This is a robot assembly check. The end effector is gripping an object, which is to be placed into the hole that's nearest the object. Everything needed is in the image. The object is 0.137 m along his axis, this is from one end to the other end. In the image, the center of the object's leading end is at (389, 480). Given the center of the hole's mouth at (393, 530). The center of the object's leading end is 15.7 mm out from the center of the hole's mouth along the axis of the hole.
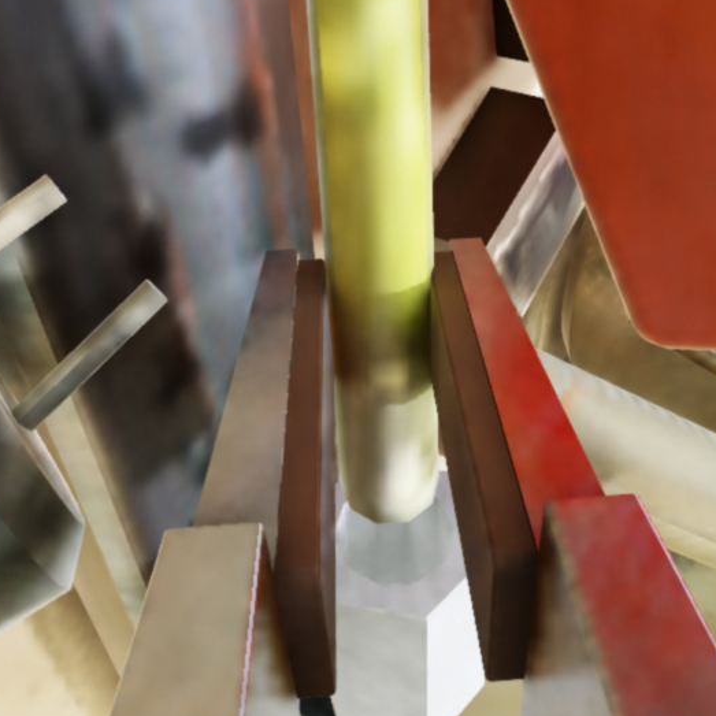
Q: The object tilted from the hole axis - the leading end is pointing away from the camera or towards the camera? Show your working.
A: Leading end at (389, 480)
50 mm back along its center line: (375, 170)
If it were straight, that would be at (374, 160)
The difference has a component of 10.0 px towards the camera
At about 4.33 px/mm, that's 10.0 / 4.33 = 2.3 mm
Its tail end leans asin(2.3 / 50) = 3° that way, so its leading end points away from the camera
Final answer: Away

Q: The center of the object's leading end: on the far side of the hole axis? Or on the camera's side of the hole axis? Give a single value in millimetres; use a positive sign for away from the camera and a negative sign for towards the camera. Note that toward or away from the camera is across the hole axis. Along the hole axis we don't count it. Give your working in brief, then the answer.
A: Leading end at (389, 480), hole at (393, 530)
Gap along the axis ≈ 15.7 mm
Pushed straight in, it lands at (392, 545)
Its miss has a component of 15.0 px towards the camera
Scale that way ≈ 5.1 px/mm
Offset = 15.0 / 5.1 = 2.9 mm
Final answer: -2.9

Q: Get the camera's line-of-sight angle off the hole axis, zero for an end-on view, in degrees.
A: 37

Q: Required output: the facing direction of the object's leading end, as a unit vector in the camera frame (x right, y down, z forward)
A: [0.02, 0.74, 0.68]
